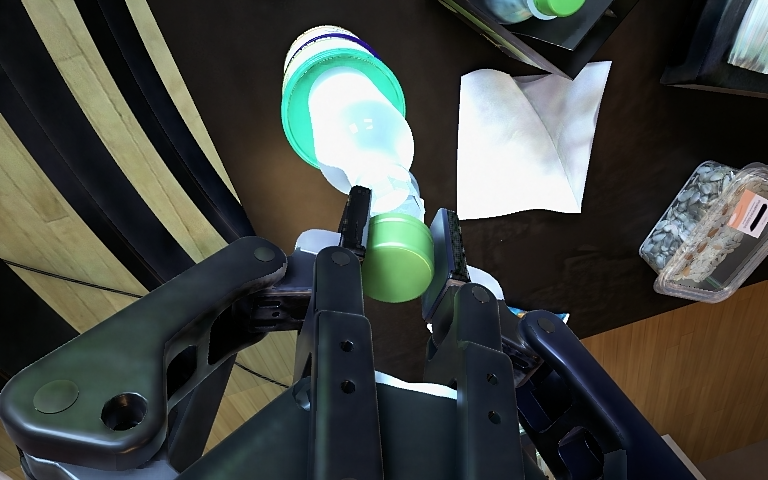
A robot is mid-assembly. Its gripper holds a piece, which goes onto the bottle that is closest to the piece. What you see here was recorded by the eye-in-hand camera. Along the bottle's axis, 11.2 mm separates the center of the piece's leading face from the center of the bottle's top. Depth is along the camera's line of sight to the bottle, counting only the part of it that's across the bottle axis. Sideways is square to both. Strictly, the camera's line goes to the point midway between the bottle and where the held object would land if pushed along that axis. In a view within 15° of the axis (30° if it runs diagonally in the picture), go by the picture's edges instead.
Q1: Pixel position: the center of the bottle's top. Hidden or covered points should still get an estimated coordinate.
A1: (395, 214)
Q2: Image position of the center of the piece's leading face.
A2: (394, 243)
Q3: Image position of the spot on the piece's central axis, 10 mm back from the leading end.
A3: (393, 263)
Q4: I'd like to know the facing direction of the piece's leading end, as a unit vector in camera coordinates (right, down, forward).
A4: [0.06, -0.65, 0.76]
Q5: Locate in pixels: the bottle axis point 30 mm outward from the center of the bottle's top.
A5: (417, 261)
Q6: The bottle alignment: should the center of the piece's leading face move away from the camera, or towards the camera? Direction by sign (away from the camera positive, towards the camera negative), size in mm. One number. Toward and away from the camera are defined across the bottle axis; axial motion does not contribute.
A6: -3.6
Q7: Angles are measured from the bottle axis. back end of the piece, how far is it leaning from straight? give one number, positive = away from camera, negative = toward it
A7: +2.6°
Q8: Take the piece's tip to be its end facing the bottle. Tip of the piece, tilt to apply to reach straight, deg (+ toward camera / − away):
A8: -2.6°
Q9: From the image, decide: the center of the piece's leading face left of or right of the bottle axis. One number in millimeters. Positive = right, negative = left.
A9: -4.7
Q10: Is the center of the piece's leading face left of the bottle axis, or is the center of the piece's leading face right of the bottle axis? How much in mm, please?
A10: 4.7 mm left
